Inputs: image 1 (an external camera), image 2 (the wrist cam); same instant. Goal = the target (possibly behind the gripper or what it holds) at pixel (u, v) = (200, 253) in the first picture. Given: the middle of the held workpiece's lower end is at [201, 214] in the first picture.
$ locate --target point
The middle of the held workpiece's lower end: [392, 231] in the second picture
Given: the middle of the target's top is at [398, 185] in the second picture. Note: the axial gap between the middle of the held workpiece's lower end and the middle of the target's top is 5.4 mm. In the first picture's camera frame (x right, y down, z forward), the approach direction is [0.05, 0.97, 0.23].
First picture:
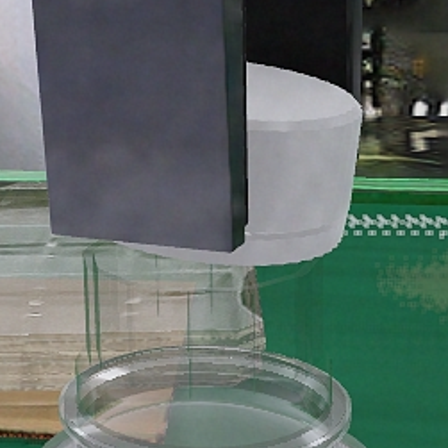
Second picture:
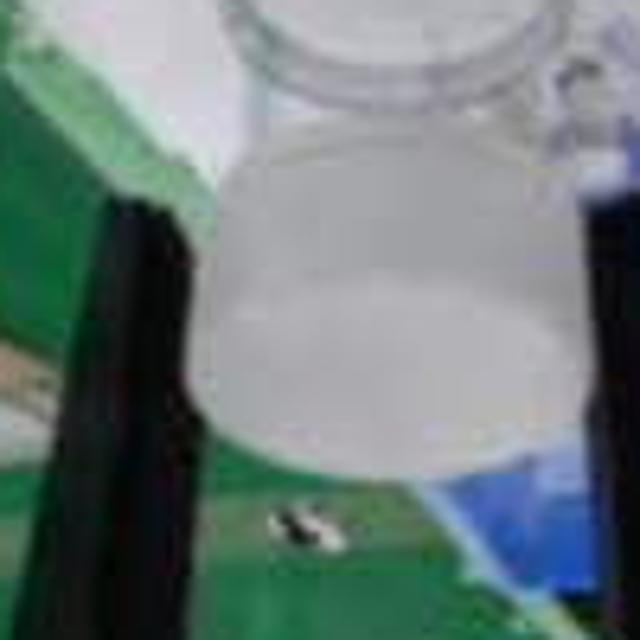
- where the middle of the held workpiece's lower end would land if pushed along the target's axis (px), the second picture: [392, 185]
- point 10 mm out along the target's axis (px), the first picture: [199, 183]
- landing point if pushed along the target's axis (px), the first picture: [202, 252]
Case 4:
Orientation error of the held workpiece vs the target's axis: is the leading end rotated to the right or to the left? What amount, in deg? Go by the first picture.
left, 8°
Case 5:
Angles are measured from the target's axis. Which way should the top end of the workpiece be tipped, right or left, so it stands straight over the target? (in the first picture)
It should be tipped left.
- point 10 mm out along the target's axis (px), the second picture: [398, 272]
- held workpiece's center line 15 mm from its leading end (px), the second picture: [390, 361]
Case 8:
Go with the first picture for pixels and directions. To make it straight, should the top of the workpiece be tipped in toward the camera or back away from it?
It should be tipped 3 degrees back away from the camera.
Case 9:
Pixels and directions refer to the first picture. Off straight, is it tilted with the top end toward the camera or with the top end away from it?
Top toward
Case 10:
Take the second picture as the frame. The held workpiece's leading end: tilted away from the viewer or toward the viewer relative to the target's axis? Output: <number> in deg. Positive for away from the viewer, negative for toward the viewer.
8
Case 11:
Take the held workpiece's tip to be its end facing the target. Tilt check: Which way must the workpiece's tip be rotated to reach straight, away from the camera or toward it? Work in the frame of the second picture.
The tip must be rotated 8° toward the camera.
